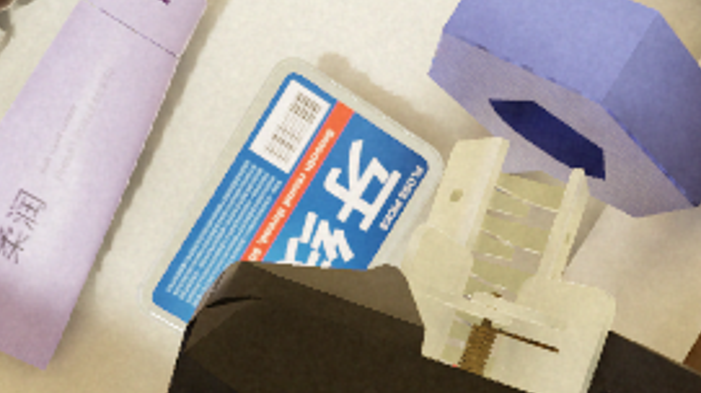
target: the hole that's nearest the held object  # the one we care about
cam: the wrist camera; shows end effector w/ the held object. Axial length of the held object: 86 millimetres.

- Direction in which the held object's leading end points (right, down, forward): [0.33, -0.94, 0.00]
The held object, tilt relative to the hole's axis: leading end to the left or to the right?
Left
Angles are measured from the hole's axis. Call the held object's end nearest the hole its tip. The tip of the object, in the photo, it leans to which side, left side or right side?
left
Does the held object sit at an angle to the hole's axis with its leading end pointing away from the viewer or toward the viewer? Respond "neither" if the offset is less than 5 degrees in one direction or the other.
neither
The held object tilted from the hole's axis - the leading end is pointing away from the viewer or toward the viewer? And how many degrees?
Away, 1.4 degrees
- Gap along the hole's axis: 11.4 mm
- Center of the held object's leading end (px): (528, 163)
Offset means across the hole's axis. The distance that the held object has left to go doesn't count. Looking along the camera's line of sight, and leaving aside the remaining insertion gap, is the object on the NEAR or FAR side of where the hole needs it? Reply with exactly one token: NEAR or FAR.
NEAR
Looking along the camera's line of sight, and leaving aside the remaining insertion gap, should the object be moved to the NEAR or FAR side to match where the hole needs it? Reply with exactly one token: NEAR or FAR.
FAR
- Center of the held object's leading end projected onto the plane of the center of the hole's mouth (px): (555, 120)
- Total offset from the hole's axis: 13.5 mm
